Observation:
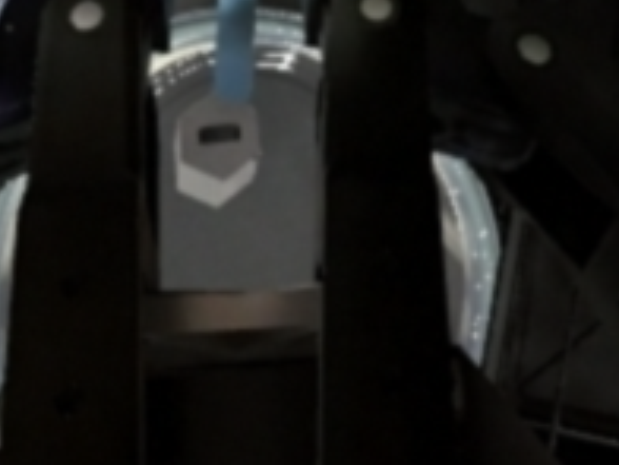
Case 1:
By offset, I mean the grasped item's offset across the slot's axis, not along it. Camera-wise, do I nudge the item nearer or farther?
nearer
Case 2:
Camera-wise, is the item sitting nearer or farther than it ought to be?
farther
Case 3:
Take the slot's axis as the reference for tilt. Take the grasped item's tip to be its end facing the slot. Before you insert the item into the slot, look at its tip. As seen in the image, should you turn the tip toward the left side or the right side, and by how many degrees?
The left side, 3.8 degrees
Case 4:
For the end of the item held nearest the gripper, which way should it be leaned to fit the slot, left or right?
right
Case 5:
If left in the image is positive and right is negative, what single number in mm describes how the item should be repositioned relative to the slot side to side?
+1.6 mm
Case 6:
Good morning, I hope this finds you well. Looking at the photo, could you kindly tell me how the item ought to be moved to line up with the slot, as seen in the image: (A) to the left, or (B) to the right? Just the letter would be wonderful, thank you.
A
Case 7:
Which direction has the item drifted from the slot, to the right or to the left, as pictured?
It has drifted to the right.
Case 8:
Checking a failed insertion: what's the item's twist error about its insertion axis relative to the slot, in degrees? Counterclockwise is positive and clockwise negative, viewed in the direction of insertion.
-16.9°
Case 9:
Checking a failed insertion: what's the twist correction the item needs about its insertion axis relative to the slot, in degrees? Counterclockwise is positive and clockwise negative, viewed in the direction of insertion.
16.9°
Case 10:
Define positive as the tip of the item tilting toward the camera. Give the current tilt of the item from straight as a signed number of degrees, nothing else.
-1.7
